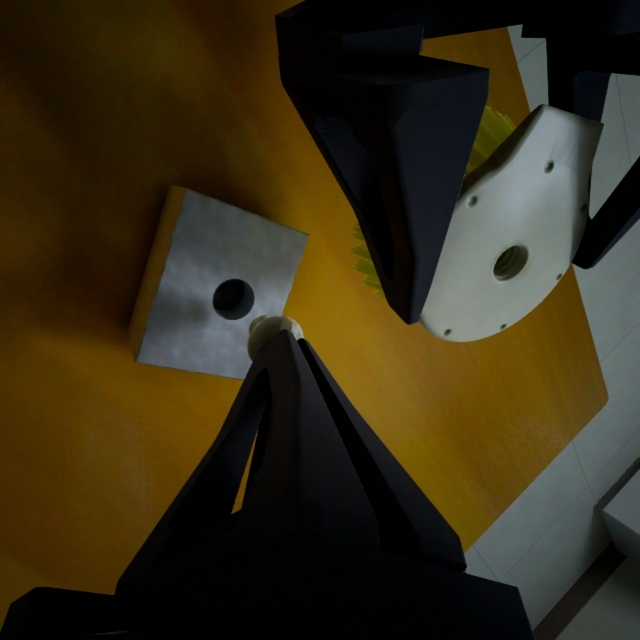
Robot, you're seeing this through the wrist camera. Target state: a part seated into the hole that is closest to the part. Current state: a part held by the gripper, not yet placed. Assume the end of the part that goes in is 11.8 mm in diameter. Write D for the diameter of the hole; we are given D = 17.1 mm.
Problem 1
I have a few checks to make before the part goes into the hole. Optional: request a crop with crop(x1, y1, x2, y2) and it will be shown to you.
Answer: crop(180, 230, 310, 360)
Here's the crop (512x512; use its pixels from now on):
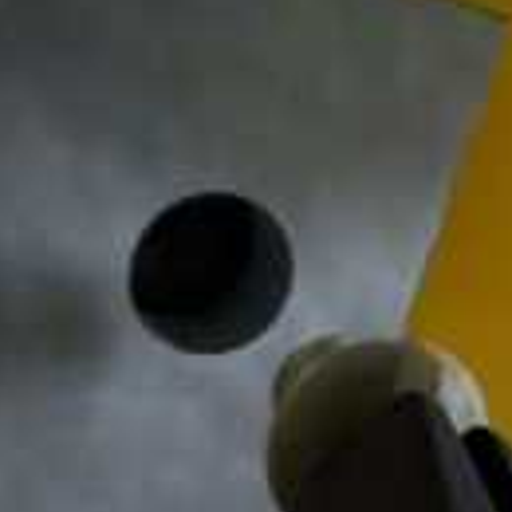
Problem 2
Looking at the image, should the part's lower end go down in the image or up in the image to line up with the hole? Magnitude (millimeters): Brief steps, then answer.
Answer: Leading end at [327, 387], hole at [212, 274]
Gap along the axis ≈ 18.8 mm
Pushed straight in, it lands at [268, 330]
Its miss has a component of 62.8 px down in the image
Scale that way ≈ 9.33 px/mm
Offset = 62.8 / 9.33 = 6.7 mm
Final answer: Up, 6.7 mm
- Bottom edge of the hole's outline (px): [217, 354]
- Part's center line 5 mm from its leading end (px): [344, 406]
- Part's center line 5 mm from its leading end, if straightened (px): [345, 404]
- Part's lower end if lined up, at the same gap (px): [268, 327]
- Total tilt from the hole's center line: 3 degrees
